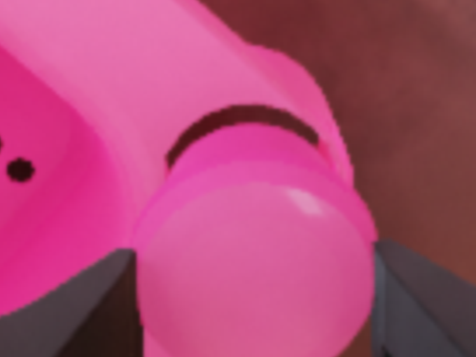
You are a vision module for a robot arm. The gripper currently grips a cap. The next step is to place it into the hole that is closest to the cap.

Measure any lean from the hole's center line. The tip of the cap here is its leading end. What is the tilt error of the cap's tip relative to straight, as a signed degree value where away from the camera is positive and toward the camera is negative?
-12.2°
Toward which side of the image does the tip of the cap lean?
Right
